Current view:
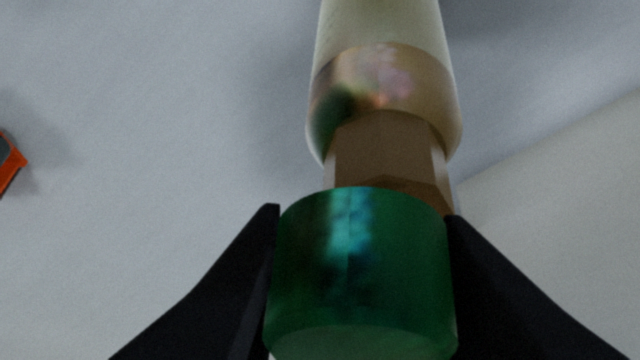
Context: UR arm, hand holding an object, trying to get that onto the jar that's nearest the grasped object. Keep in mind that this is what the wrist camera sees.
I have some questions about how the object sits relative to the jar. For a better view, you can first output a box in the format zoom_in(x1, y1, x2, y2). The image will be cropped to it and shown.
zoom_in(190, 0, 550, 360)
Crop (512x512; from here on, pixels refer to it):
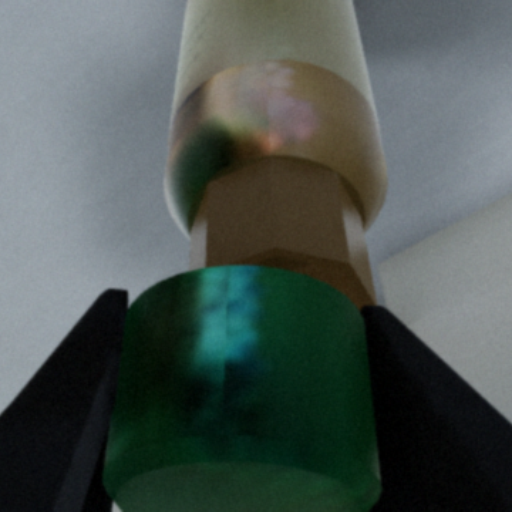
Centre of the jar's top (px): (280, 314)
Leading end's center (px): (243, 335)
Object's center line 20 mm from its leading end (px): (243, 483)
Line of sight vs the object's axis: 59°
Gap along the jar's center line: 6.1 mm
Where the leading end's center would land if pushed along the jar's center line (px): (242, 301)

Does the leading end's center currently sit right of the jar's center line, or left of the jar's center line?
Left

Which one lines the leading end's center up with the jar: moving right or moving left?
Right

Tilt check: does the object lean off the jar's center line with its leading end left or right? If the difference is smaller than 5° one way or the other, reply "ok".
ok

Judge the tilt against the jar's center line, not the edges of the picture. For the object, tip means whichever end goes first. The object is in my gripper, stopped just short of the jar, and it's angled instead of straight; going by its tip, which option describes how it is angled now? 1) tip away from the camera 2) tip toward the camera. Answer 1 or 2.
2
